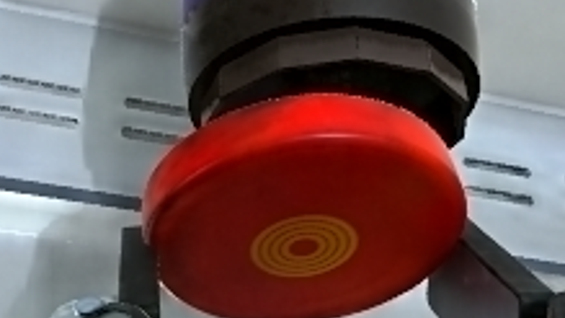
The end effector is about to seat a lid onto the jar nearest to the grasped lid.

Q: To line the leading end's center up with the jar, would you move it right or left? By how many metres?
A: right, 0.0088 m
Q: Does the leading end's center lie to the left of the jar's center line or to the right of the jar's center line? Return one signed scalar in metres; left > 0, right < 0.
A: +0.0088
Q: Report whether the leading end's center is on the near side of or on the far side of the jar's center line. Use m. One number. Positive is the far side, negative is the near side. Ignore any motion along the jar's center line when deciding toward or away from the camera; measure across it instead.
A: -0.0025
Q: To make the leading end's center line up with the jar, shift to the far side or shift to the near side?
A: far side
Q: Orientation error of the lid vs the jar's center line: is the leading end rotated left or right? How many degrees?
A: left, 8 degrees
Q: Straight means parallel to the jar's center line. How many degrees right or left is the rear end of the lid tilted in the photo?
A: 8° right.
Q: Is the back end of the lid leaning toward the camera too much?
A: Yes
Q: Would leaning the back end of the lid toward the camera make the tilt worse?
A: Yes
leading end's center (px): (293, 203)
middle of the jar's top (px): (330, 135)
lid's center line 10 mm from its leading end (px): (302, 243)
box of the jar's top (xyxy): [203, 60, 468, 192]
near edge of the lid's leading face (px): (277, 96)
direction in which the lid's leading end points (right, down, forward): [-0.02, -0.70, 0.72]
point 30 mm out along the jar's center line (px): (342, 264)
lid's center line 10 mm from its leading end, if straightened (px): (296, 248)
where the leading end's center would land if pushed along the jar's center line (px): (289, 132)
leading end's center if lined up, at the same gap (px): (337, 207)
